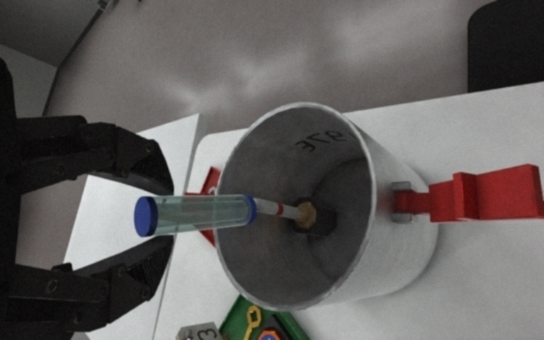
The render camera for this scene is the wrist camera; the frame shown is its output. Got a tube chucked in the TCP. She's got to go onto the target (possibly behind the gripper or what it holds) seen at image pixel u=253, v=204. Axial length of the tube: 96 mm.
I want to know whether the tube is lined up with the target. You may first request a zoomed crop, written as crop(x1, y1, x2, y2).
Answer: crop(190, 150, 290, 250)
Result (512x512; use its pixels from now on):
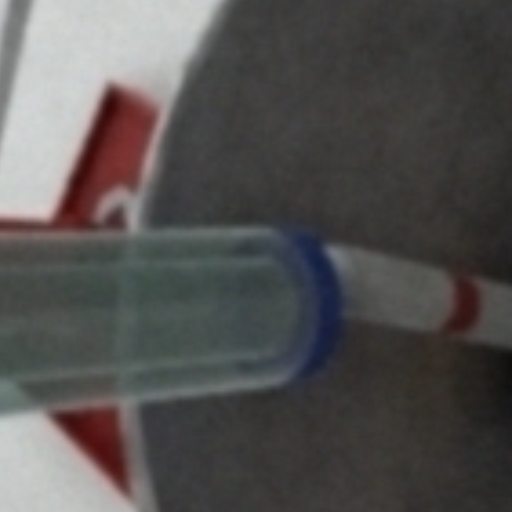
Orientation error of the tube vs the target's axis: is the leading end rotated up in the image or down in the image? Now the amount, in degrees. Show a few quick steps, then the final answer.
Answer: Leading end at [290, 305]
50 mm back along its center line: [53, 321]
If it were straight, that would be at [59, 259]
The difference has a component of 61.2 px down in the image
At about 6.46 px/mm, that's 61.2 / 6.46 = 9.5 mm
Its back end leans asin(9.5 / 50) = 11° that way, so its leading end points up in the image
Answer: Up, 11°
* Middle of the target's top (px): [326, 276]
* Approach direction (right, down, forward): [0.67, 0.24, 0.71]
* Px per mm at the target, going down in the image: 5.4
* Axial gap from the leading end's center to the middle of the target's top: 6.8 mm
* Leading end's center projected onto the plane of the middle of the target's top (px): [317, 310]
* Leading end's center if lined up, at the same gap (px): [299, 271]
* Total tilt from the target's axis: 11°
